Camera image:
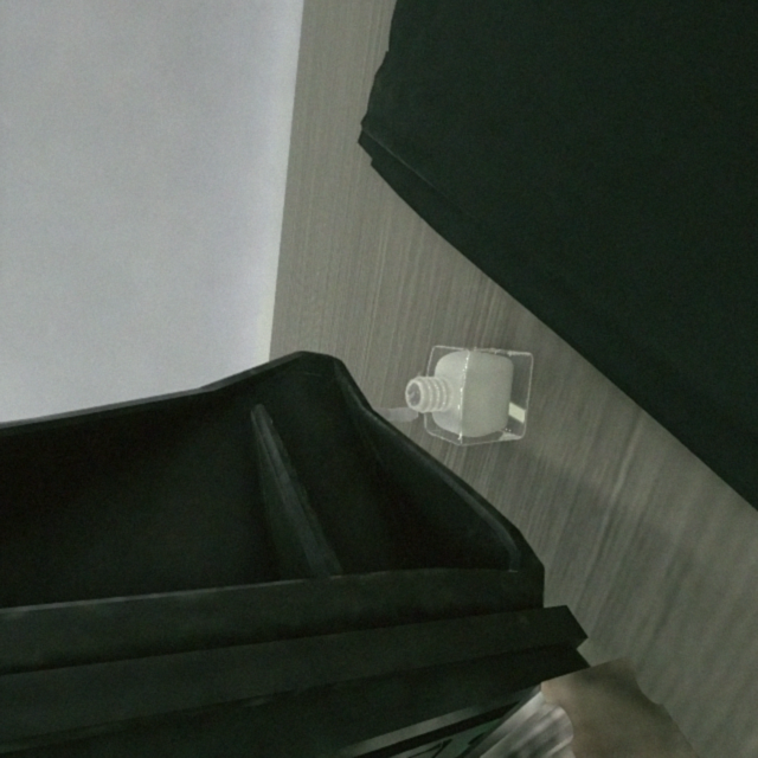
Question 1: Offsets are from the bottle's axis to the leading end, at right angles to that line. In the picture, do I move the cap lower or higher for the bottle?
Move it higher in the picture.
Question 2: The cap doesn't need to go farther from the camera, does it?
Yes, it does.
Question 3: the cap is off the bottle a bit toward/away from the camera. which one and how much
toward, 1.9 mm
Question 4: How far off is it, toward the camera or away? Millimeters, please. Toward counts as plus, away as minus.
+1.9 mm
